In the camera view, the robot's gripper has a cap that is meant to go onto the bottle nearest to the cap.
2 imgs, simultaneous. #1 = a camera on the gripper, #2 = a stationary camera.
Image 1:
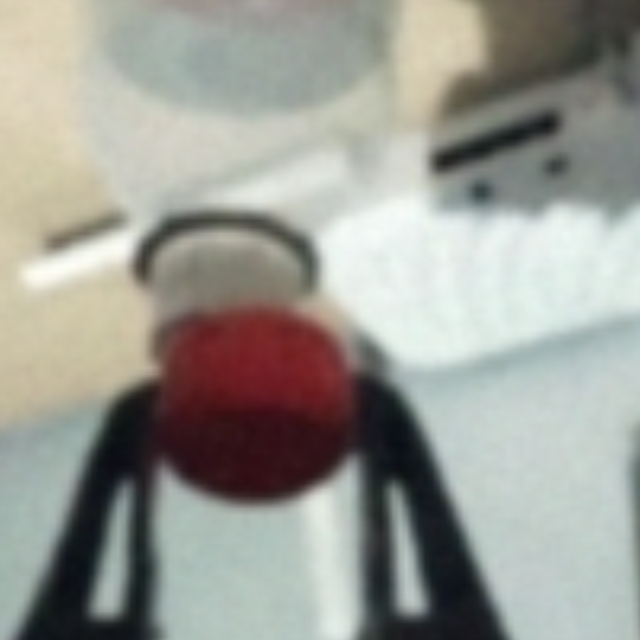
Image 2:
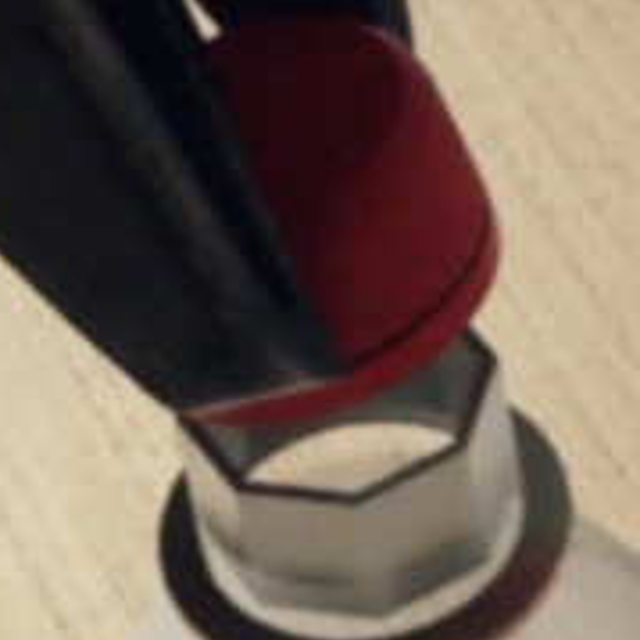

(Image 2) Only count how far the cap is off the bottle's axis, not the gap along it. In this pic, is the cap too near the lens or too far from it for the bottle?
Too far
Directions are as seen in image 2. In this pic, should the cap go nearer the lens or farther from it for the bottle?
Nearer
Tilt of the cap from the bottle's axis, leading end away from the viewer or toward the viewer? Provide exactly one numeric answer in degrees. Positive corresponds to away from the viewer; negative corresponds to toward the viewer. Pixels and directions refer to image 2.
-7
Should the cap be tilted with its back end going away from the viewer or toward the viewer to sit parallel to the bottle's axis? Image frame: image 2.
Toward
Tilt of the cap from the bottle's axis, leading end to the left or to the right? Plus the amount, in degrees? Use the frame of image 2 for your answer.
Right, 10°
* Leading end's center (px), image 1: (254, 373)
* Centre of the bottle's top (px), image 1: (222, 350)
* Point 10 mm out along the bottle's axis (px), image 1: (218, 404)
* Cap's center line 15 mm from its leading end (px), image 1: (256, 447)
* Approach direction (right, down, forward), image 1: [0.08, -0.78, 0.62]
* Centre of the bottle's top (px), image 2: (335, 387)
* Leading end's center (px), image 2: (314, 289)
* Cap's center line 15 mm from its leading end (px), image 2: (250, 148)
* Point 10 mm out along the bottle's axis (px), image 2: (317, 298)
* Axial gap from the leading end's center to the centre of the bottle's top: 5.1 mm
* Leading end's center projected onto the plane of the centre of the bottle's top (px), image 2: (323, 334)
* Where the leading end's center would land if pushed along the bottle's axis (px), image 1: (256, 345)
